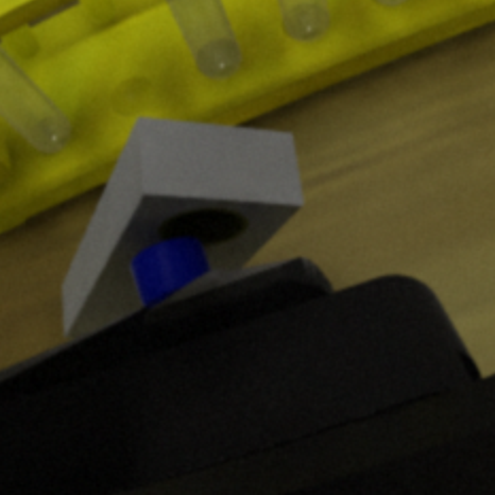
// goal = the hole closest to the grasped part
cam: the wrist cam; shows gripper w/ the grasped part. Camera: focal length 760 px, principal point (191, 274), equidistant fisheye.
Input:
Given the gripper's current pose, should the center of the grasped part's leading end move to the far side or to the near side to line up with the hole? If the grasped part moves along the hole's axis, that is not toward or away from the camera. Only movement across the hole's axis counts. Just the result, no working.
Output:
near side
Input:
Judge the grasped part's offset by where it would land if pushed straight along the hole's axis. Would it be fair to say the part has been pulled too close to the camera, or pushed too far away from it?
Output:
pushed
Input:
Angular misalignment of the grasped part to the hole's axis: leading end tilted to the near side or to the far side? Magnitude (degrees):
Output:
7° to the near side
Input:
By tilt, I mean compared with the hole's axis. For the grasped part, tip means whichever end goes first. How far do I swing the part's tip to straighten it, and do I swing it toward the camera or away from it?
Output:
7°, away from the camera
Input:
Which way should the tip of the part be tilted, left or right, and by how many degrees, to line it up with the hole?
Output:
Right, 13 degrees
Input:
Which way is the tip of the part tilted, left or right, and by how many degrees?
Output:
Left, 13 degrees
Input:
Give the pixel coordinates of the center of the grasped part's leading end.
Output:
(165, 251)
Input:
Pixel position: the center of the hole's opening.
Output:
(203, 228)
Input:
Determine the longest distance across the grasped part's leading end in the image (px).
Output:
76
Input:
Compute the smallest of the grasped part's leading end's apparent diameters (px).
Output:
21
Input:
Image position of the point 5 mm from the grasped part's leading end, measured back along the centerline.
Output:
(172, 273)
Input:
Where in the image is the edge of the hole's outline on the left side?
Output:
(162, 232)
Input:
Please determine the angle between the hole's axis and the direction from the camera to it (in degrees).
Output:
66
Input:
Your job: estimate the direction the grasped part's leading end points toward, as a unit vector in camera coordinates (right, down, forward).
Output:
[-0.32, -0.92, 0.24]
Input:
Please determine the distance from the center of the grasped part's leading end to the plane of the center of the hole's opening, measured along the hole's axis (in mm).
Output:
2.8
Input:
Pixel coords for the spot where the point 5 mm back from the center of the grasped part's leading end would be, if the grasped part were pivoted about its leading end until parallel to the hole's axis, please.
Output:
(166, 273)
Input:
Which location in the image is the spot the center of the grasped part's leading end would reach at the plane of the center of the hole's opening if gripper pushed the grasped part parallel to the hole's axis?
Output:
(164, 239)
